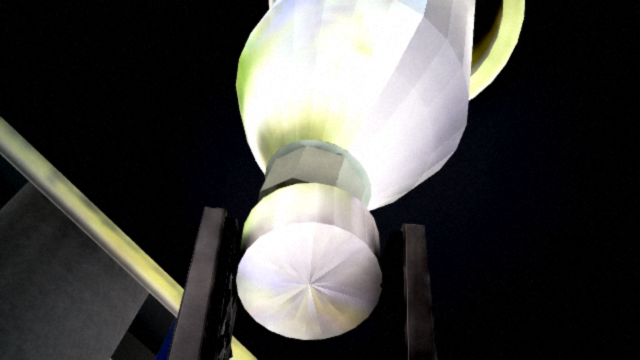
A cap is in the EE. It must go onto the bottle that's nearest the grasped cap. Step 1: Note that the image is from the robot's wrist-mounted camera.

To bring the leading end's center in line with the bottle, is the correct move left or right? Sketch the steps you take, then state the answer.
Leading end at [310, 237], bottle at [303, 221]
Gap along the axis ≈ 5.2 mm
Pushed straight on, it lands at [316, 221]
Its miss has a component of 11.9 px right
Scale that way ≈ 4.52 px/mm
Offset = 11.9 / 4.52 = 2.6 mm
Final answer: left
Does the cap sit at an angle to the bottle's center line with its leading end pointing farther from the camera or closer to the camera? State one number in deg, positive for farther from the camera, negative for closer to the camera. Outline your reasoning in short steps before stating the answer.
If it were straight, the cap would be seen about 44° from end-on
It's seen about 33° from end-on
Its back end leans 44 - 33 = 11° closer to the camera, so its leading end points farther from the camera
Final answer: +11
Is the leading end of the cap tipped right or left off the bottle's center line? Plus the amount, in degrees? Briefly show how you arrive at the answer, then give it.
Leading end at [310, 237]
10 mm back along its center line: [309, 264]
If it were straight, that would be at [299, 269]
The difference has a component of 8.3 px right
At about 4.99 px/mm, that's 8.3 / 4.99 = 1.7 mm
Its back end leans asin(1.7 / 10) = 10° that way, so its leading end points left
Final answer: left, 10°
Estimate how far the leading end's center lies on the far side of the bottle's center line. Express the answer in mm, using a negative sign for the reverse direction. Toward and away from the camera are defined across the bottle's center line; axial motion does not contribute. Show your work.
Leading end at [310, 237], bottle at [303, 221]
Gap along the axis ≈ 5.2 mm
Pushed straight on, it lands at [316, 221]
Its miss has a component of 4.3 px closer to the camera
Scale that way ≈ 3.35 px/mm
Offset = 4.3 / 3.35 = 1.3 mm
Final answer: -1.3
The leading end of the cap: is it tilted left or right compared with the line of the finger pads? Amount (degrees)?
left, 1°
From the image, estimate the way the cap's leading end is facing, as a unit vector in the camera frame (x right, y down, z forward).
[0.00, -0.47, 0.88]
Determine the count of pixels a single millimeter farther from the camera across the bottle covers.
3.3
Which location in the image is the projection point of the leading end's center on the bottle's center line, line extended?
[297, 236]
